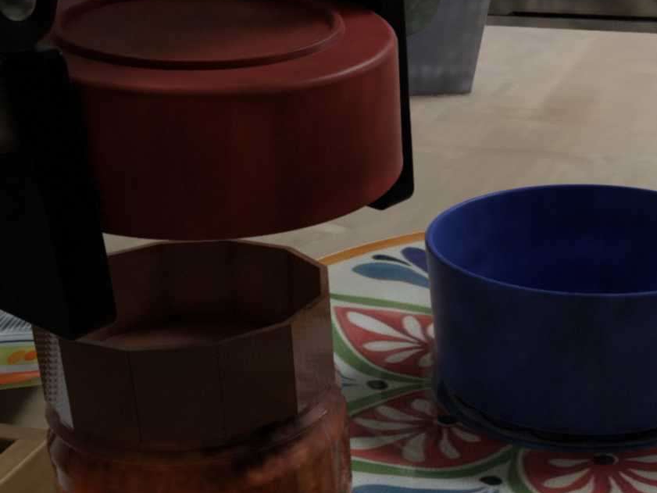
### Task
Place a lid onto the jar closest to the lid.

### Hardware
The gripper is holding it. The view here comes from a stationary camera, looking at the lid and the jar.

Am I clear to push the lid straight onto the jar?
No. Tilt the lid's back end 5 degrees away from the camera, pivoting on its bottom. Move the lid 6 mm left and 19 mm away from the camera. Then slide it straight on.
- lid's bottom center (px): (211, 160)
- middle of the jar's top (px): (184, 288)
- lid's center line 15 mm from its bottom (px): (203, 60)
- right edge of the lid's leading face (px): (400, 151)
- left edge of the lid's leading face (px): (7, 170)
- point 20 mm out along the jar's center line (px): (171, 174)
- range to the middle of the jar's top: 21.0 cm
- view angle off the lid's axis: 69 degrees
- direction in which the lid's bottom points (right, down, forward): [-0.05, 0.86, 0.51]
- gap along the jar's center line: 27 mm
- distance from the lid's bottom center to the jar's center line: 20 mm
